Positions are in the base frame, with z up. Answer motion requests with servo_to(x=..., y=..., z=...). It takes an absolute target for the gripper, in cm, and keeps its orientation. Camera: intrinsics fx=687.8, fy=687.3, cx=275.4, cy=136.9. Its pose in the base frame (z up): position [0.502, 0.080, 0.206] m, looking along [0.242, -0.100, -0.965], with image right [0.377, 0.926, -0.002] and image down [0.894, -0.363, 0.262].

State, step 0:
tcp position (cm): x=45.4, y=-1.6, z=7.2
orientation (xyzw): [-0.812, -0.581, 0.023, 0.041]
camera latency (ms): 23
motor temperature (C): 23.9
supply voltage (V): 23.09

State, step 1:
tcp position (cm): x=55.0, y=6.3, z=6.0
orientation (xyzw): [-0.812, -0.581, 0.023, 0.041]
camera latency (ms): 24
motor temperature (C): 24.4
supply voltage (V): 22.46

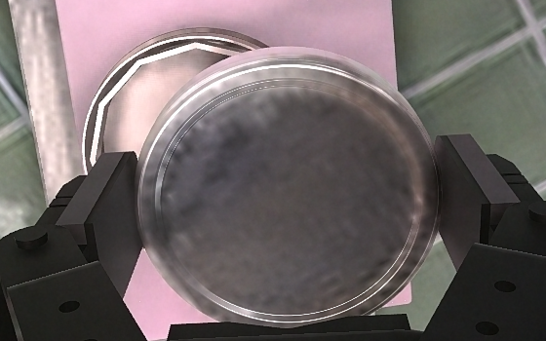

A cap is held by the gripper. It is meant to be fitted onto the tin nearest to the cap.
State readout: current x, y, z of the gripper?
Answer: x=55.0, y=6.3, z=6.0

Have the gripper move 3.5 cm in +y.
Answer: servo_to(x=55.0, y=9.8, z=6.0)

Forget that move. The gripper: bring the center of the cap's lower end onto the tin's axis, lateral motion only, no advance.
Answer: servo_to(x=54.2, y=4.3, z=6.0)

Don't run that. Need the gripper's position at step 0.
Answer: x=45.4, y=-1.6, z=7.2
